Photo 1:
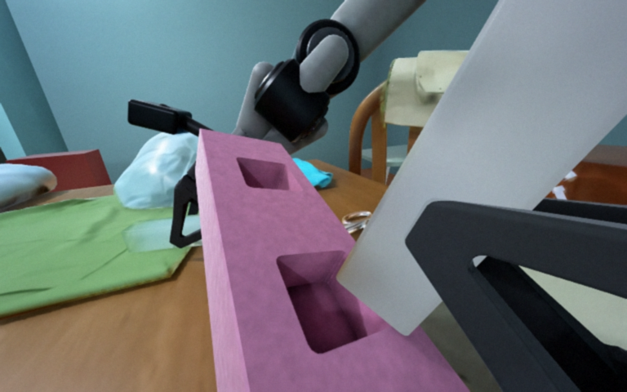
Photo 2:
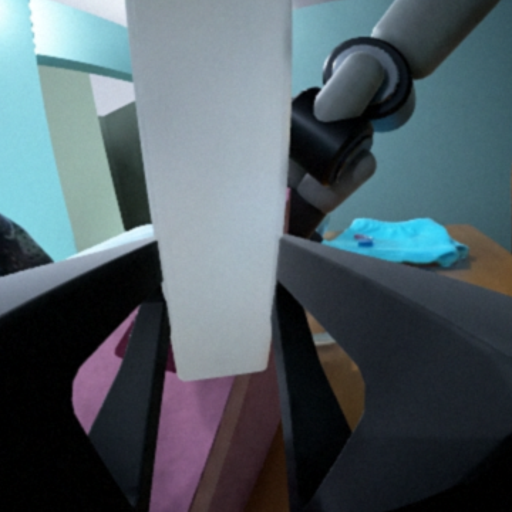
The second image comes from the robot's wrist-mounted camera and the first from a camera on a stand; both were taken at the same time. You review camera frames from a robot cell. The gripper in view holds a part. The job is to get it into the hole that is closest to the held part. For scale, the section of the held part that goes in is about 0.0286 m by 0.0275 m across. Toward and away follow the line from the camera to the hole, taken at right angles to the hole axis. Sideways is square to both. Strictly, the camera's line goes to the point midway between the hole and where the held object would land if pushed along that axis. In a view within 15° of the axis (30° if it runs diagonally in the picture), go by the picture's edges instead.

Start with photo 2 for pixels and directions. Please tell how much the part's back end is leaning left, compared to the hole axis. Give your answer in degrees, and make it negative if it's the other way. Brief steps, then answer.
Leading end at (216, 344)
50 mm back along its center line: (210, 198)
If it were straight, that would be at (206, 201)
The difference has a component of 4.8 px right
At about 4.3 px/mm, that's 4.8 / 4.3 = 1.1 mm
Its back end leans asin(1.1 / 50) = 1° that way, so its leading end points left
So: -1

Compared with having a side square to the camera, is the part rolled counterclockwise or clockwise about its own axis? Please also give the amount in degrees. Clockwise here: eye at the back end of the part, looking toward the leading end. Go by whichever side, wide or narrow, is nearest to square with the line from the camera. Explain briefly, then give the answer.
Across its leading end, its midline runs from (174, 350) to (257, 337)
Square to the camera, that would run from (174, 345) to (258, 342)
So it's rolled about 8° counterclockwise
So: Counterclockwise, 8 deg

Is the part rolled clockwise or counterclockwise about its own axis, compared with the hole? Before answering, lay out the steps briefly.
Across its leading end, its midline runs from (174, 350) to (257, 337)
Matched to the hole, that would run from (176, 336) to (258, 352)
So it's rolled about 27° counterclockwise
So: Counterclockwise

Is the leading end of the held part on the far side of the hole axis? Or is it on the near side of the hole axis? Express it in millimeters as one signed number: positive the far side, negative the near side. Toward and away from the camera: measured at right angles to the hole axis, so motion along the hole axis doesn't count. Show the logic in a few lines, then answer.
Photo 2: leading end at (216, 344), hole at (172, 330)
Photo 1: leading end at (381, 285), hole at (332, 289)
Let g be the gap along the axis, d the offset away from photo 2's camera, and s the offset to the right in photo 2
s ≈ 14.2 mm
In photo 2 it looks -7.1 mm out along the axis: 0.69 g + 0.72 d - 0.06 s = -7.1
In photo 1 it looks 13.6 mm across the axis (right is positive): -0.99 d + 0.13 s = 13.6
Solving: g = 3.3 mm, d = -11.9 mm
So: -11.9

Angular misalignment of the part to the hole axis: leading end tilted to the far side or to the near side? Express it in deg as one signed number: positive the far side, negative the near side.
-2

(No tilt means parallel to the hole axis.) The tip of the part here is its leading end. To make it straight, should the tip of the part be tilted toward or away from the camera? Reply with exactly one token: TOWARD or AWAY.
AWAY

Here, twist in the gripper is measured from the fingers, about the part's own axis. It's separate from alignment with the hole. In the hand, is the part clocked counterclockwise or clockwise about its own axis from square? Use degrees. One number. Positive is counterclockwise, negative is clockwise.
11

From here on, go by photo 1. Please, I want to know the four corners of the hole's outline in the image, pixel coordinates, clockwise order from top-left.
(273, 256), (343, 248), (396, 324), (314, 360)

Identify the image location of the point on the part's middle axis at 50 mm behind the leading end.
(467, 164)

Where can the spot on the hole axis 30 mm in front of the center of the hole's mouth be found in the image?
(374, 224)

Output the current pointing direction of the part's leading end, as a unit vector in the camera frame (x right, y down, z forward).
[-0.34, 0.83, 0.44]

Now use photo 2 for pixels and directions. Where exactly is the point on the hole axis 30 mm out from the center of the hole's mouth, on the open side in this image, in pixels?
(158, 262)

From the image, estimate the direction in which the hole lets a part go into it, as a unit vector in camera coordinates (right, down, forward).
[0.07, 0.71, 0.70]

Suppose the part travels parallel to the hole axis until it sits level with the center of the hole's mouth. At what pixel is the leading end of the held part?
(216, 350)

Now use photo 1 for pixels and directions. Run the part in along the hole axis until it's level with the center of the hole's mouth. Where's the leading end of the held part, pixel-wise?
(376, 291)
